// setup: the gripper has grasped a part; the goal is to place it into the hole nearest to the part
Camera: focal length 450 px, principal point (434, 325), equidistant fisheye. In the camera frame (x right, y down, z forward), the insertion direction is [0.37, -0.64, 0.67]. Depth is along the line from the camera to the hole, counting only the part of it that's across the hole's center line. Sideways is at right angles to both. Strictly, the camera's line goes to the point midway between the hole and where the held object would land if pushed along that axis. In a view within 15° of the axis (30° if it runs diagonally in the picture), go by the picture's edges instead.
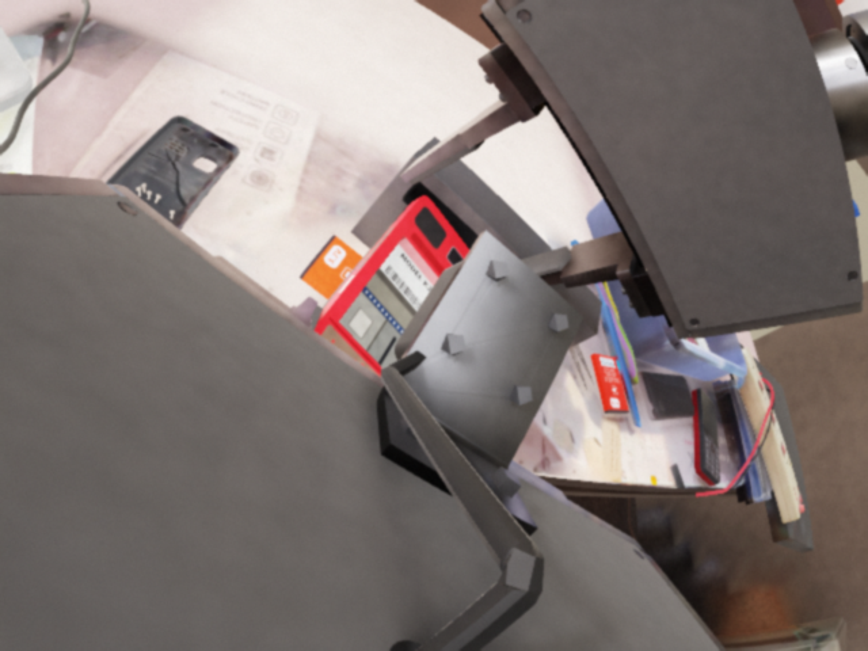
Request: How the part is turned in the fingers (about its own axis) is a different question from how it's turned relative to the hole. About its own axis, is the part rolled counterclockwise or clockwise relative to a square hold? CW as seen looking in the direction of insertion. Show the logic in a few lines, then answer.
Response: Across its leading end, its midline runs from (418, 199) to (467, 262)
Square in the fingers, that would run from (412, 204) to (473, 258)
So it's rolled about 13° clockwise
So: clockwise
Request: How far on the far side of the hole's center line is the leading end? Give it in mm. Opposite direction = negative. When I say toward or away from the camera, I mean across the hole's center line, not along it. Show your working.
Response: Leading end at (443, 231), hole at (444, 221)
Gap along the axis ≈ 2.0 mm
Pushed straight in, it lands at (444, 229)
Its miss has a component of 6.3 px to the far side
Scale that way ≈ 1.49 px/mm
Offset = 6.3 / 1.49 = 4.2 mm
So: 4.2
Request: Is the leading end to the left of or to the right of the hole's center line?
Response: right
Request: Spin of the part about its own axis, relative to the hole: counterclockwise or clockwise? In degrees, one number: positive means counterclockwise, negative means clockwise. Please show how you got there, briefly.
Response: Across its leading end, its midline runs from (418, 199) to (467, 262)
Matched to the hole, that would run from (412, 204) to (473, 258)
So it's rolled about 12° clockwise
So: -12
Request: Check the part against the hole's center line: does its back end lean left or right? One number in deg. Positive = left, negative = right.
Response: -1
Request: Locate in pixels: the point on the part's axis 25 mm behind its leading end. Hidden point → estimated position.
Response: (426, 257)
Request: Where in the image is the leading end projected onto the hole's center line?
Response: (443, 223)
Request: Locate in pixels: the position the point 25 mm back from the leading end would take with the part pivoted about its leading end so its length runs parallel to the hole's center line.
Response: (425, 256)
